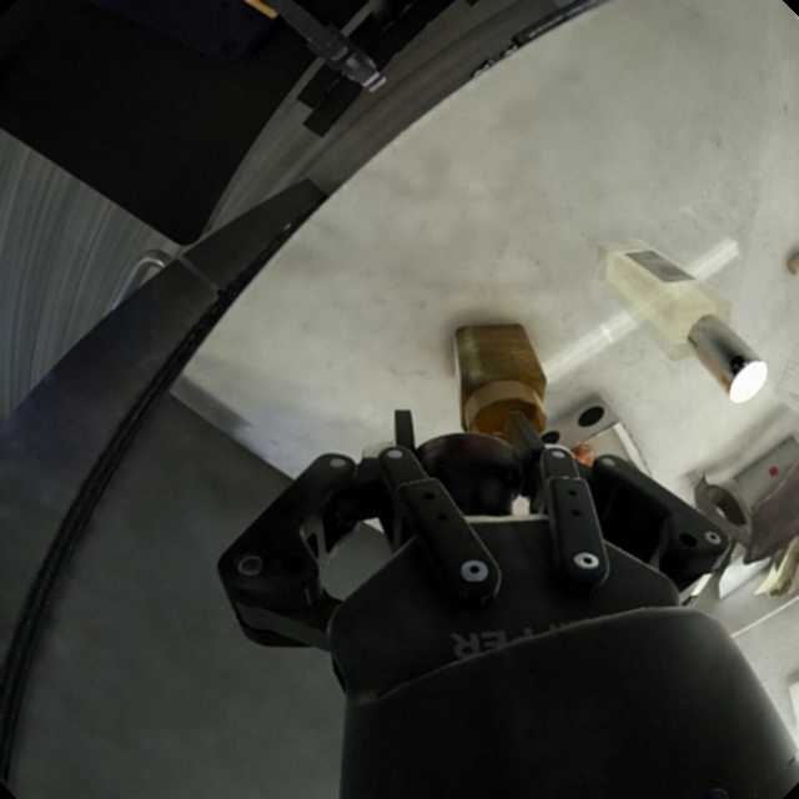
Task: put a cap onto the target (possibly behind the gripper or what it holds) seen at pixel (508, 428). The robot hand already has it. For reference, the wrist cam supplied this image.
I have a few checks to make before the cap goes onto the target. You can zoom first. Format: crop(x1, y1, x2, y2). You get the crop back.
crop(250, 300, 580, 630)
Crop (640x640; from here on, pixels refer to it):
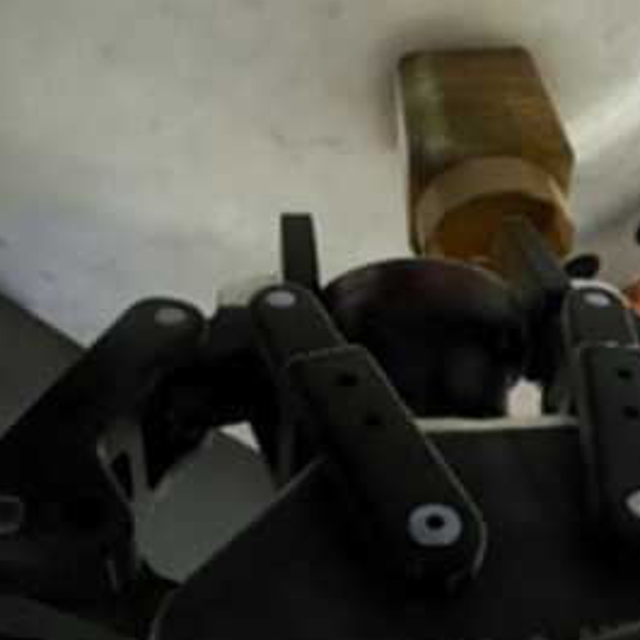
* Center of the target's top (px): (500, 249)
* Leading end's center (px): (412, 317)
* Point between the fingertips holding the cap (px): (399, 250)
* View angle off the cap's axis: 53.6 degrees
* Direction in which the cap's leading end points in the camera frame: [0.07, -0.69, 0.72]
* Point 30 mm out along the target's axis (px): (524, 344)
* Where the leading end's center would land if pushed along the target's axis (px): (401, 233)

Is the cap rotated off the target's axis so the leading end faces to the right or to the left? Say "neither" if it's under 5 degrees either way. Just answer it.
neither

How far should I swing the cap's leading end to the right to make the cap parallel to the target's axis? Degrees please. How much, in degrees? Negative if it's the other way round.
-3.7

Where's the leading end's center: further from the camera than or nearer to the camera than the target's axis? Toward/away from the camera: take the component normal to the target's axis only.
Nearer

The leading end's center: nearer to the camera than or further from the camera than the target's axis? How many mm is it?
12.1 mm nearer
